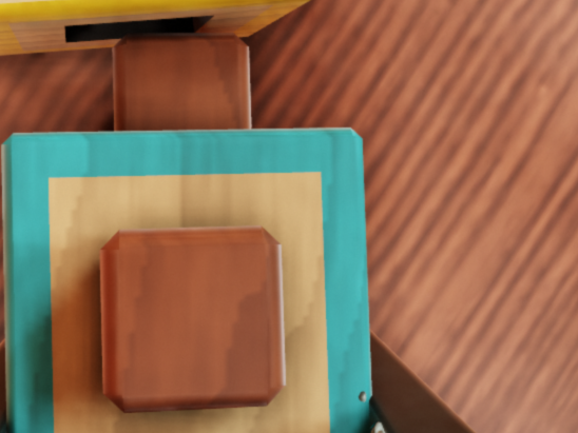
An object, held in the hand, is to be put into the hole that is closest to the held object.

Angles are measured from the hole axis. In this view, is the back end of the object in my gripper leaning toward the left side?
Yes
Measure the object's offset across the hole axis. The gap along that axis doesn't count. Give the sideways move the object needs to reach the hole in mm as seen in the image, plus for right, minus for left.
-4 mm
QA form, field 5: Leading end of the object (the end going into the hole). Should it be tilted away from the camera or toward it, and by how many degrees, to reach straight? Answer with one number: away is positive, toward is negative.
-9°
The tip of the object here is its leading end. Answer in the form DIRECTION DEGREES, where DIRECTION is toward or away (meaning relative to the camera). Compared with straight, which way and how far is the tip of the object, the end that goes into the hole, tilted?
away 9
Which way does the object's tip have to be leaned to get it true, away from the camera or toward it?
Toward
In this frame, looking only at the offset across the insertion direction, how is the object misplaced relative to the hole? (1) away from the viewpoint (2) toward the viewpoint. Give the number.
1
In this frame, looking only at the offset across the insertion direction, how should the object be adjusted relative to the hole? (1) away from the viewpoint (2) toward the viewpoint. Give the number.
2
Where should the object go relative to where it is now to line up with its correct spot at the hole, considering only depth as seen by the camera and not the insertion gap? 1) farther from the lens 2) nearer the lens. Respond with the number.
2
